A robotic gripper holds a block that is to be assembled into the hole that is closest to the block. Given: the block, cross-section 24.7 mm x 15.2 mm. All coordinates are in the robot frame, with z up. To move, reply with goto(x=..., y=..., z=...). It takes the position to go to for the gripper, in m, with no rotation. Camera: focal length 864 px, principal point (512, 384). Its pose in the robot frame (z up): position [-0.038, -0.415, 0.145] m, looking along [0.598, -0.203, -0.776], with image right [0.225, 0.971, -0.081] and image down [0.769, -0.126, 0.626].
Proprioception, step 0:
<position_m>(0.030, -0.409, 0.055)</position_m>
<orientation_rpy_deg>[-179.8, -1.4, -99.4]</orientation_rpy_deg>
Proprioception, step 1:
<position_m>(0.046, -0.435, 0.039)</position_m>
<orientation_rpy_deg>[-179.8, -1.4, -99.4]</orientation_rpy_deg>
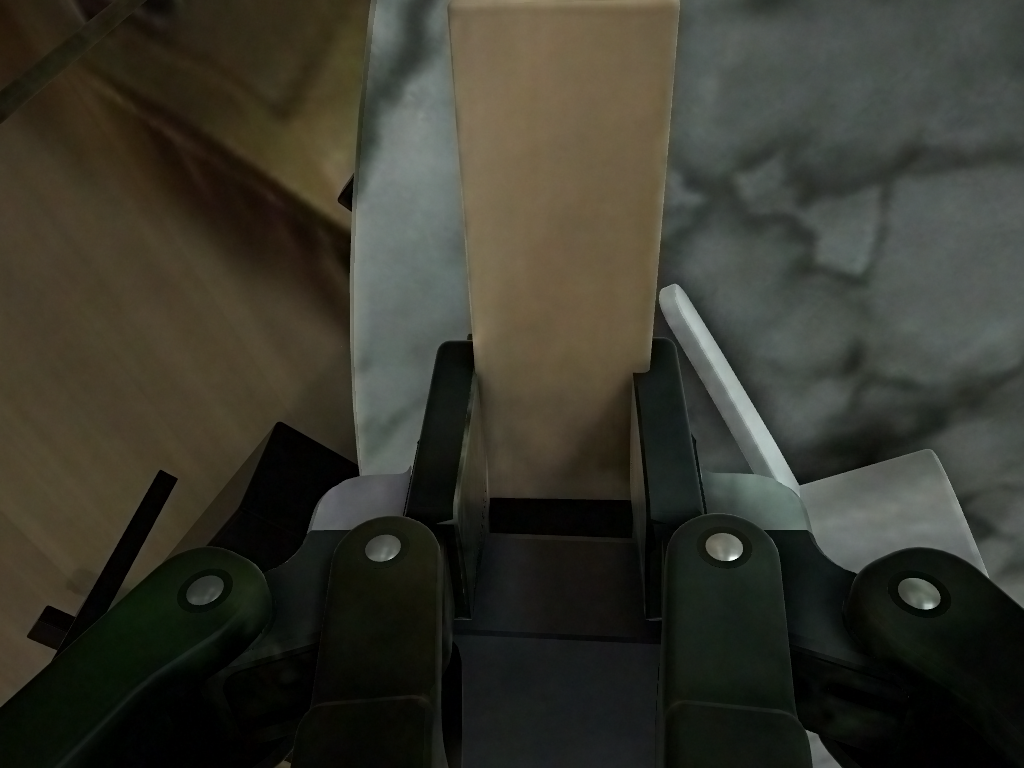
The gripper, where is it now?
(0.046, -0.435, 0.039)

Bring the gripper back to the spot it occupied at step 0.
goto(x=0.030, y=-0.409, z=0.055)
